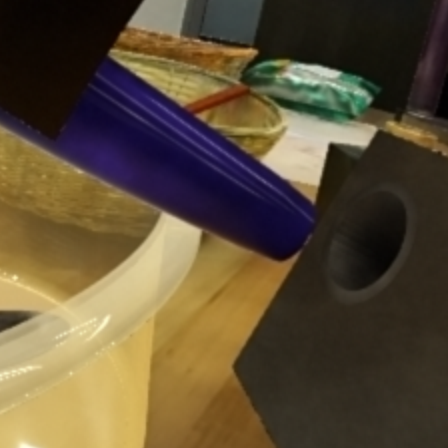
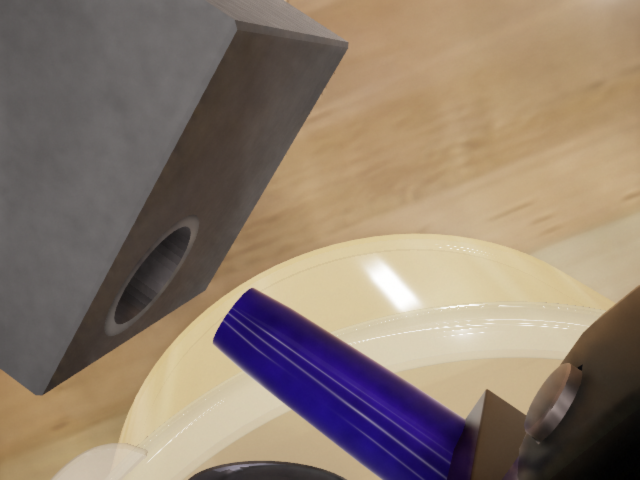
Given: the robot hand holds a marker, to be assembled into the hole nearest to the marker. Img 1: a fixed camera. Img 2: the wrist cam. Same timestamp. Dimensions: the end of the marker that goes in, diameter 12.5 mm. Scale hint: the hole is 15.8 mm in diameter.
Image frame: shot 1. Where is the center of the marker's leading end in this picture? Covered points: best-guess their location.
x=291, y=229

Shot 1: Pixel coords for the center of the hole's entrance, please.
x=365, y=239

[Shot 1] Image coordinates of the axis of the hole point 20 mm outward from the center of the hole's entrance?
x=253, y=177

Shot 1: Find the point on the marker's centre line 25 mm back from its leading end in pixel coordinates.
x=128, y=135

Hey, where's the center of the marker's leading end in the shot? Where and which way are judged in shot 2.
x=233, y=316

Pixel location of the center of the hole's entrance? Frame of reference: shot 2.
x=153, y=275

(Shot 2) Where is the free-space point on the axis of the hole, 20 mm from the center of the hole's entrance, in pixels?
x=275, y=362

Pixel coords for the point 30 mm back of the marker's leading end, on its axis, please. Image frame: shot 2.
x=418, y=446

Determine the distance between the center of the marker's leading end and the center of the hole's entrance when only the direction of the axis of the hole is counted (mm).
12 mm

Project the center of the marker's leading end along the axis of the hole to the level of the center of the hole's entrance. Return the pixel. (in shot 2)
x=166, y=268

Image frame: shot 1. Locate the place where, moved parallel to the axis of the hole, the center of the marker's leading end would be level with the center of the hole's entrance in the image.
x=352, y=261

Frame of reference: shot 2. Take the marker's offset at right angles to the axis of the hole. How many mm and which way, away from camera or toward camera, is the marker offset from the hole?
3 mm away from the camera.

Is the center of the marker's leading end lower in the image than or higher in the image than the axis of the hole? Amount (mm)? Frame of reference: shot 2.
higher, 2 mm

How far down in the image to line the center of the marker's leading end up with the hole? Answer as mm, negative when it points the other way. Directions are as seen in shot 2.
2

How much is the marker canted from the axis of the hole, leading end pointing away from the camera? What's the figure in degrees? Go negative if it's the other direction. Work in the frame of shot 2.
3
